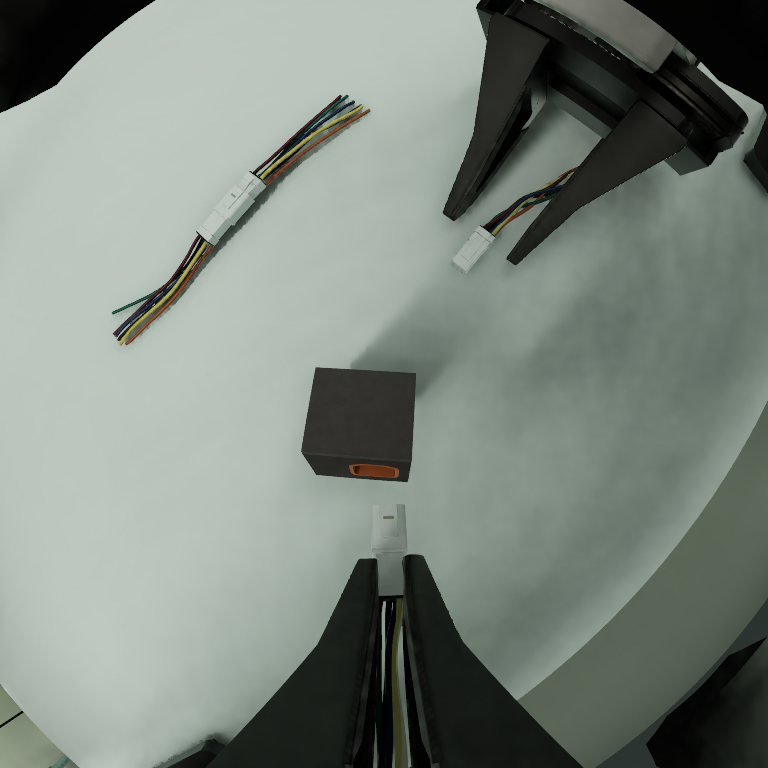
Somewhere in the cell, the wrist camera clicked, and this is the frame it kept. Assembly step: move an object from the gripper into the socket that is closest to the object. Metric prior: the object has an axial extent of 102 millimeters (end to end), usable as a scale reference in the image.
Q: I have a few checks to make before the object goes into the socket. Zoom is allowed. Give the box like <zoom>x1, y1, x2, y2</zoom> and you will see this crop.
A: <zoom>330, 430, 520, 620</zoom>
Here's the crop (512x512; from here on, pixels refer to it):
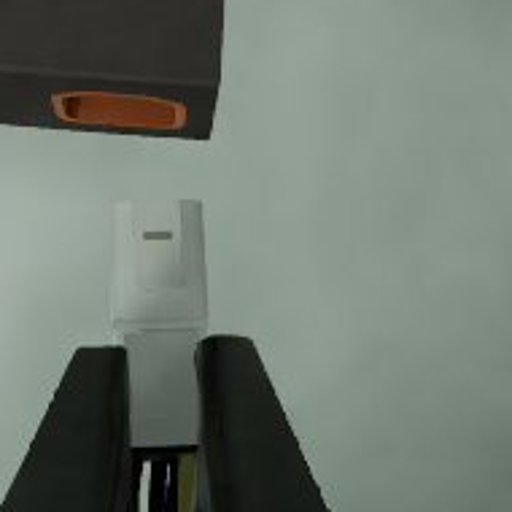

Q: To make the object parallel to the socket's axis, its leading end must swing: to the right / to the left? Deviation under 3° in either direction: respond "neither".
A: right

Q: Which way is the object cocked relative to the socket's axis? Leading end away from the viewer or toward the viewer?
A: away

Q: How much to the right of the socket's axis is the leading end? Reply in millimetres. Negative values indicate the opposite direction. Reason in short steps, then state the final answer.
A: Leading end at (156, 214), socket at (119, 112)
Gap along the axis ≈ 9.5 mm
Pushed straight in, it lands at (163, 129)
Its miss has a component of 45.3 px to the right
Scale that way ≈ 9.31 px/mm
Offset = 45.3 / 9.31 = 4.9 mm
Answer: 4.9

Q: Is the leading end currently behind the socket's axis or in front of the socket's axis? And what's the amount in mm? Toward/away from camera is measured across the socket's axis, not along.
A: 6.0 mm behind

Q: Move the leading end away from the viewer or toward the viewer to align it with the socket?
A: toward

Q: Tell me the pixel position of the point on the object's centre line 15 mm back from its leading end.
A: (161, 347)

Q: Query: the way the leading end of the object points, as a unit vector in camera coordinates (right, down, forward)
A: [-0.03, -0.77, 0.64]

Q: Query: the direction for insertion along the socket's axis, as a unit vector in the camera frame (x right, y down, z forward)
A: [0.08, -0.88, 0.47]
